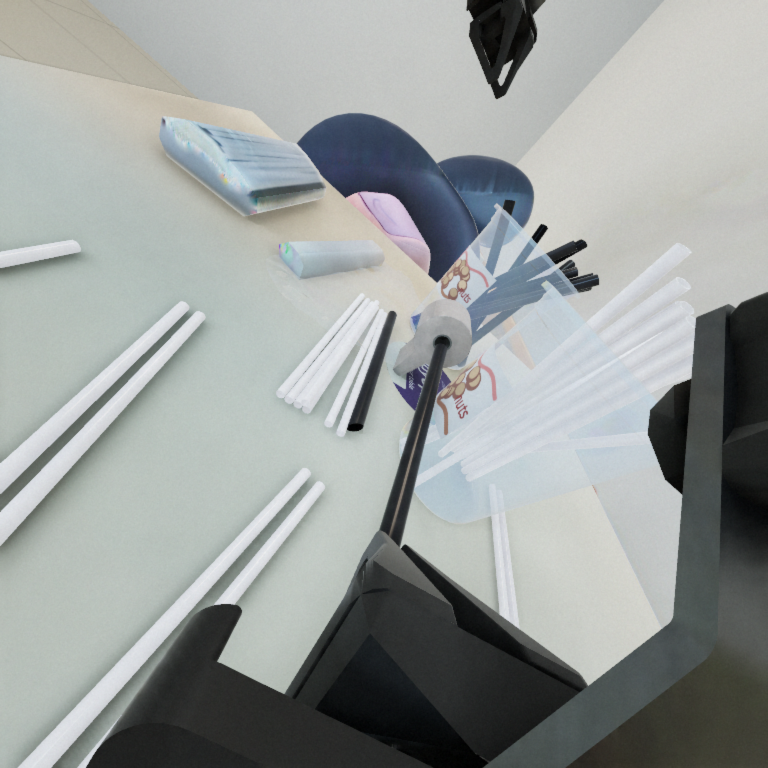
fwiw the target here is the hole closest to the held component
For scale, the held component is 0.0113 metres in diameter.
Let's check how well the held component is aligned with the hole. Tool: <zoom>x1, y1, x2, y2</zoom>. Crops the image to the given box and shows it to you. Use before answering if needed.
<zoom>390, 300, 490, 400</zoom>
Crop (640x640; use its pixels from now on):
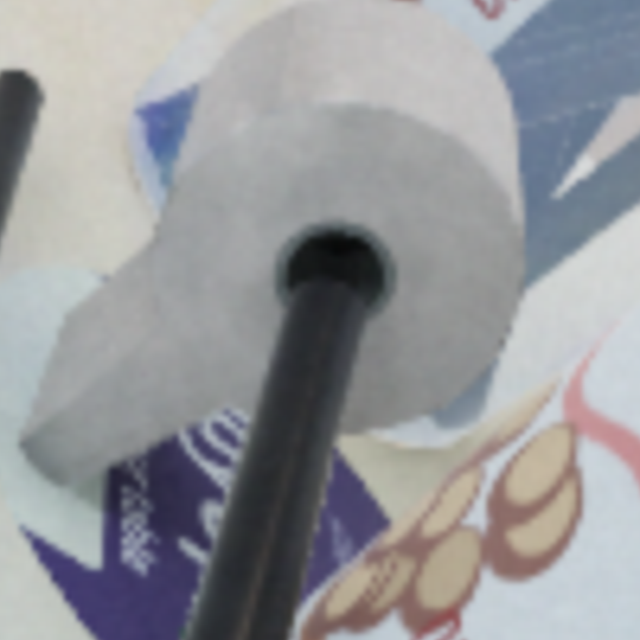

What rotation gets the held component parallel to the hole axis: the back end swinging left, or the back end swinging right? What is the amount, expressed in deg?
Right, 4.3 degrees

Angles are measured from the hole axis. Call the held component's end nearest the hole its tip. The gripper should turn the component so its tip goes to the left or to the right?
So the tip goes to the left.

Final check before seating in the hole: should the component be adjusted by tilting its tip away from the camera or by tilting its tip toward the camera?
It should be adjusted by tilting its tip 4.5° away from the camera.

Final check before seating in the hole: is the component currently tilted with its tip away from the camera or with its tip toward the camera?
It is tilted with its tip 4.5° toward the camera.
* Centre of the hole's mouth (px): (334, 277)
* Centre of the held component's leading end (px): (324, 314)
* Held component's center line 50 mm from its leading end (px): (266, 528)
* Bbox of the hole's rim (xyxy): [284, 231, 384, 320]
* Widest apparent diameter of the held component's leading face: 83 px
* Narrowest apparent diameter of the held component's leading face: 71 px
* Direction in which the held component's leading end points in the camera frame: [0.28, -0.59, 0.76]
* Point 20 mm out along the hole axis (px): (326, 340)
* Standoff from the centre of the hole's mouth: 1.26 cm
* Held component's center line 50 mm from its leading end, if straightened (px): (302, 505)
